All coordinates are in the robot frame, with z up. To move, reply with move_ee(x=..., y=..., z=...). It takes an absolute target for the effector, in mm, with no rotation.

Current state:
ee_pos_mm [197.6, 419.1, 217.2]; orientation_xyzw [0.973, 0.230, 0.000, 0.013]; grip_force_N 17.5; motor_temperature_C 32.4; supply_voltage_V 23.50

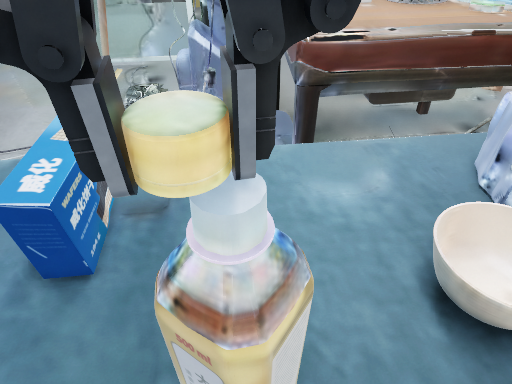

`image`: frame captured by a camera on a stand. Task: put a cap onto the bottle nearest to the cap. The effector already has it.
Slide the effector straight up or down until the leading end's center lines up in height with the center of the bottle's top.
move_ee(x=197.6, y=419.1, z=208.4)
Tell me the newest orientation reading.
[0.973, 0.230, 0.000, 0.013]
